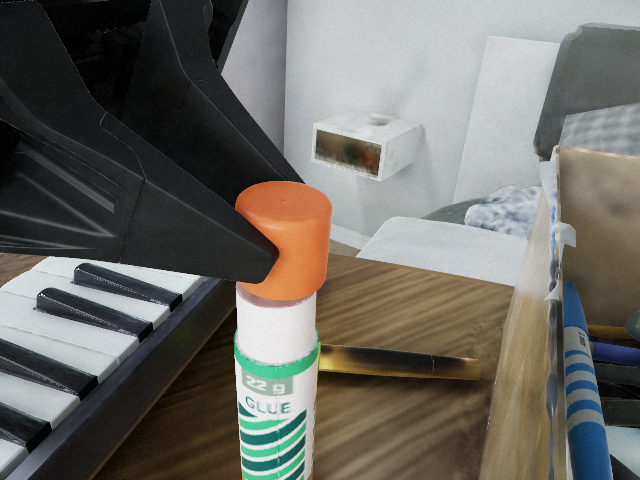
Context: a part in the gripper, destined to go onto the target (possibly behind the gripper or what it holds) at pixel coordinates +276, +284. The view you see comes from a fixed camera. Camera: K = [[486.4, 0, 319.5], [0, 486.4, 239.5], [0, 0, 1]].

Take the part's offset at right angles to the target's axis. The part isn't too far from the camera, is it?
Yes, it is.

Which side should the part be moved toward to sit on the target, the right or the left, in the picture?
left

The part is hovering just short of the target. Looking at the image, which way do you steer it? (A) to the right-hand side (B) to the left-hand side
B

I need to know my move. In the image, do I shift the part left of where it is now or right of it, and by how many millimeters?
Left of it, 1.3 mm

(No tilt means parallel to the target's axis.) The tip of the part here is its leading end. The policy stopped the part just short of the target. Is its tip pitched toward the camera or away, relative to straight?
Its tip is pitched away from the camera.

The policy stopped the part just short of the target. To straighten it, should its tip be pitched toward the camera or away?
Its tip should be pitched toward the camera.

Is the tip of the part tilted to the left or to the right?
The tip is tilted to the left.
